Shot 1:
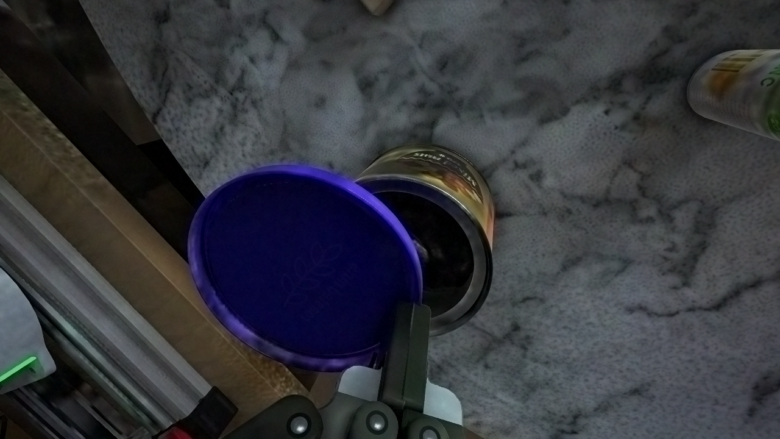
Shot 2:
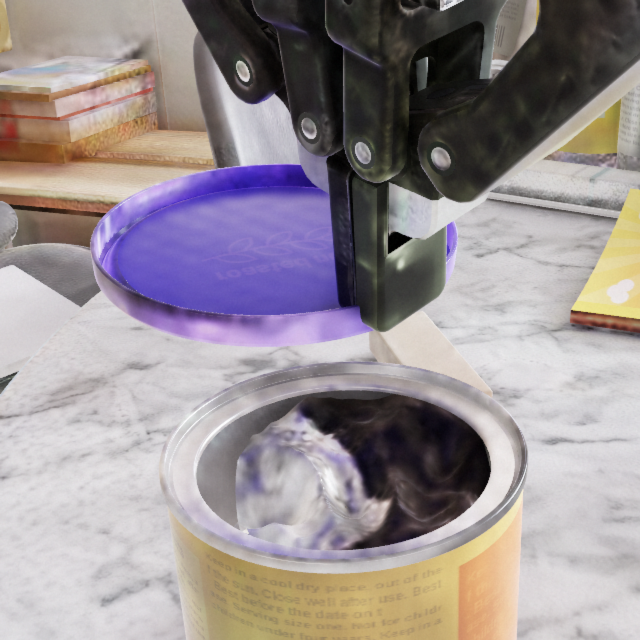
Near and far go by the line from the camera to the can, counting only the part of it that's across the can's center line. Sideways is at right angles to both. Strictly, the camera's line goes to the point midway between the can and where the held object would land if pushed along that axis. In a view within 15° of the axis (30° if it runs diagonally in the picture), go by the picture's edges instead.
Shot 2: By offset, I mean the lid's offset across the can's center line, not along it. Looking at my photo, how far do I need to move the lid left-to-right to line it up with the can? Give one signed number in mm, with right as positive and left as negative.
+12.7 mm
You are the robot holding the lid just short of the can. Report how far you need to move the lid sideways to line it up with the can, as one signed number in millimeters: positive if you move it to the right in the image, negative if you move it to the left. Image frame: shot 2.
+12.7 mm
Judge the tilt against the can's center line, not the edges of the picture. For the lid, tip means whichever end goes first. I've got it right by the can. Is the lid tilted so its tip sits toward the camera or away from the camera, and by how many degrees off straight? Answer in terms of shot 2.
Tip away from the camera, 5°
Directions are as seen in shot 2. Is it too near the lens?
No
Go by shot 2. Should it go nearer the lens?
Yes
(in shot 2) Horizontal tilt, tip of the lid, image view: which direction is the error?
Left
